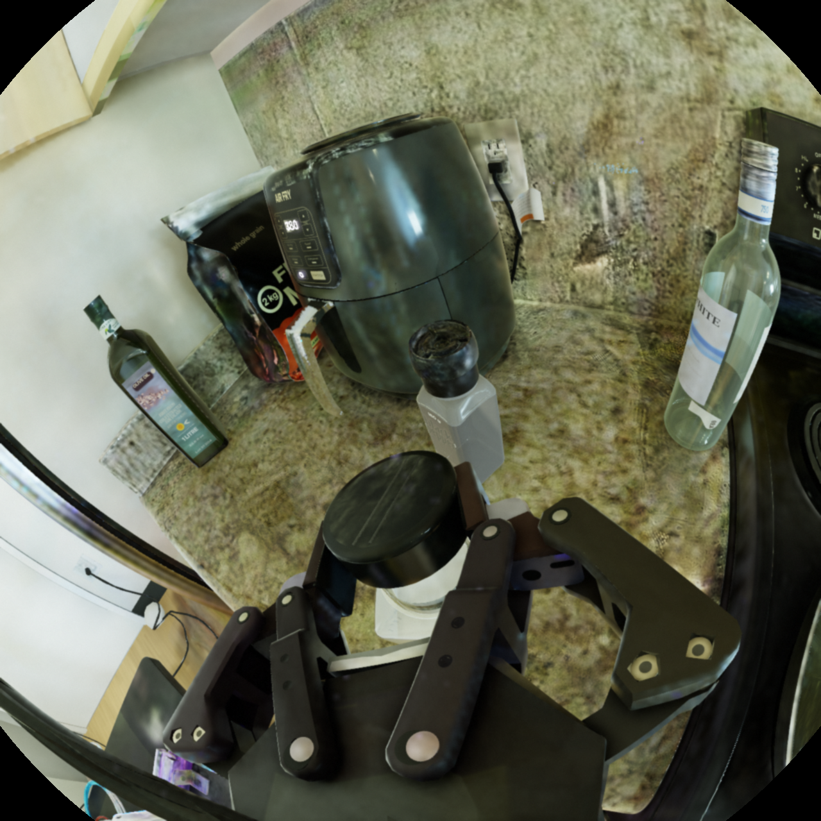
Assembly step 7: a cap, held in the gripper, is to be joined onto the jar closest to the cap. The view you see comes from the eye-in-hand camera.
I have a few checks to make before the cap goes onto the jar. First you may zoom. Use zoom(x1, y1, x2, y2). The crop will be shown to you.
zoom(280, 380, 560, 660)
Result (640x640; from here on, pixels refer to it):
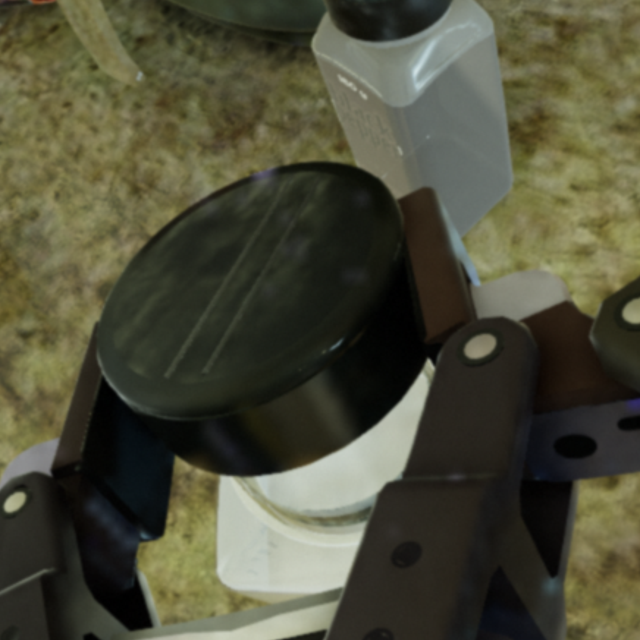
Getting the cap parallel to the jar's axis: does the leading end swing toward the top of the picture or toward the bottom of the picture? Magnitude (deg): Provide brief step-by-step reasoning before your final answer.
Leading end at (290, 345)
10 mm back along its center line: (263, 307)
If it were straight, that would be at (273, 321)
The difference has a component of 17.1 px toward the top of the picture
At about 5.43 px/mm, that's 17.1 / 5.43 = 3.1 mm
Its upper end leans asin(3.1 / 10) = 18° that way, so its leading end points toward the bottom of the picture
Answer: up, 18°
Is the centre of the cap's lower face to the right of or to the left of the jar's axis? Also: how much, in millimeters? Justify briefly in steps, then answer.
Leading end at (290, 345), jar at (321, 407)
Gap along the axis ≈ 37.2 mm
Pushed straight on, it lands at (339, 412)
Its miss has a component of 17.8 px to the right
Scale that way ≈ 4.65 px/mm
Offset = 17.8 / 4.65 = 3.8 mm
Answer: right, 3.8 mm
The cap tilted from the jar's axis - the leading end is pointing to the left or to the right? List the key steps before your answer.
Leading end at (290, 345)
10 mm back along its center line: (263, 307)
If it were straight, that would be at (273, 321)
The difference has a component of 10.9 px to the left
At about 5.9 px/mm, that's 10.9 / 5.9 = 1.8 mm
Its upper end leans asin(1.8 / 10) = 10° that way, so its leading end points to the right
Answer: right
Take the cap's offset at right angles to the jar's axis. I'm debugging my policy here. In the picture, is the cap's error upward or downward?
Downward
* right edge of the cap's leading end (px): (442, 304)
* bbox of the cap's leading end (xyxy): [153, 235, 442, 478]
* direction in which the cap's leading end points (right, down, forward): [0.43, 0.81, 0.40]
